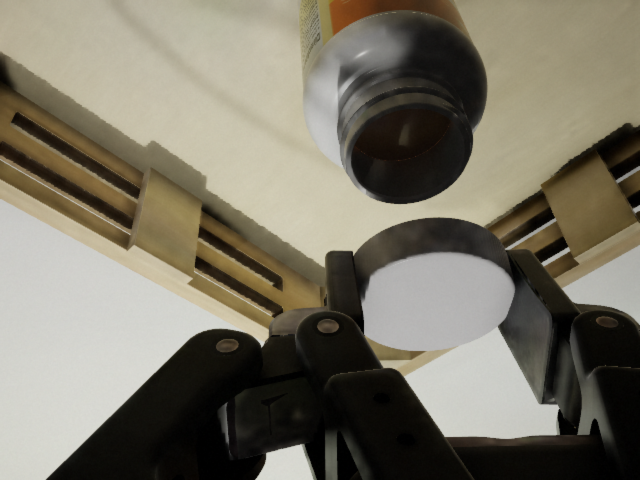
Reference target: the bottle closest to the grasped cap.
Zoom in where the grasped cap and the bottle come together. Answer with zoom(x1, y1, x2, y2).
zoom(220, 20, 550, 350)
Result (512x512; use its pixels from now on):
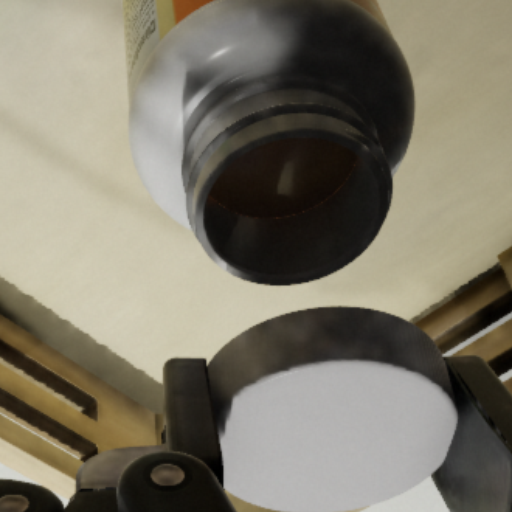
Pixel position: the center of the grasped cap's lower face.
(320, 391)
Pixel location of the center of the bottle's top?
(291, 213)
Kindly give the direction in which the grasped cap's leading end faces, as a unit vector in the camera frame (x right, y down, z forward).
[-0.02, -0.74, 0.67]
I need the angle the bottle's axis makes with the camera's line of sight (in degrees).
38 degrees
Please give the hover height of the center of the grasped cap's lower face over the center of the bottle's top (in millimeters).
33 mm
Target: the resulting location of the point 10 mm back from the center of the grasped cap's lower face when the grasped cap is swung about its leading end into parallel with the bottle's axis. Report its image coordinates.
(331, 437)
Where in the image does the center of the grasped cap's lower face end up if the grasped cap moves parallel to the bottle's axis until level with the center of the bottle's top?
(291, 263)
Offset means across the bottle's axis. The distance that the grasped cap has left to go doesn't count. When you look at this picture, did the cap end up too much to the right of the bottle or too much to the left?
left
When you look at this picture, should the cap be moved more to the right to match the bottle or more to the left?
right
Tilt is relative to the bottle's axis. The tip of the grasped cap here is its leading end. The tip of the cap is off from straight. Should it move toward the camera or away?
away
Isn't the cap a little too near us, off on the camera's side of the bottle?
No
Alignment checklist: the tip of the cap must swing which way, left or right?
left
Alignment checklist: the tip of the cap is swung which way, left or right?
right
